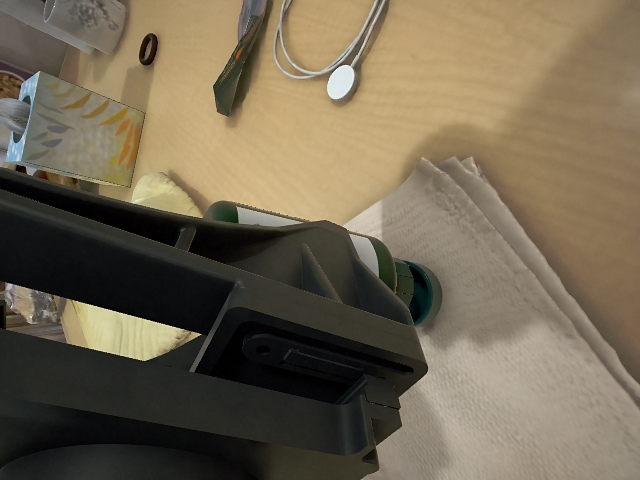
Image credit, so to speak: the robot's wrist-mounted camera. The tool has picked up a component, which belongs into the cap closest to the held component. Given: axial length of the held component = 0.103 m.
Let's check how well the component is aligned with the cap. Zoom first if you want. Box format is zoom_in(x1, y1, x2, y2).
zoom_in(330, 210, 470, 350)
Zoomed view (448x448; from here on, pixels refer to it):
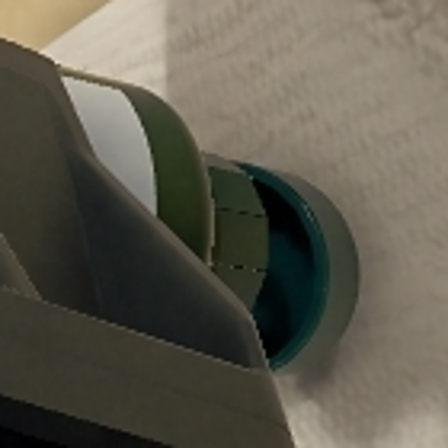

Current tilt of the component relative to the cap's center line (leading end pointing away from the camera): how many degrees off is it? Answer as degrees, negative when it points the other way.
-21.4

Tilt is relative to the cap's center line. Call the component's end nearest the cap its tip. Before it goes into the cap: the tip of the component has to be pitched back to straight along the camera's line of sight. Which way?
Away from the lens
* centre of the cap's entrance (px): (221, 269)
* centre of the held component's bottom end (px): (198, 250)
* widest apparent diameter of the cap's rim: 198 px
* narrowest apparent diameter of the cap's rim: 179 px
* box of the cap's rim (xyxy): [135, 171, 316, 369]
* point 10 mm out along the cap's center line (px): (194, 268)
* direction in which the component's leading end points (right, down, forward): [0.86, 0.18, 0.47]
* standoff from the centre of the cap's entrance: 0.9 cm
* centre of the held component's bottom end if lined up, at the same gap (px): (197, 268)
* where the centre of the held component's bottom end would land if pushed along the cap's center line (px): (222, 252)
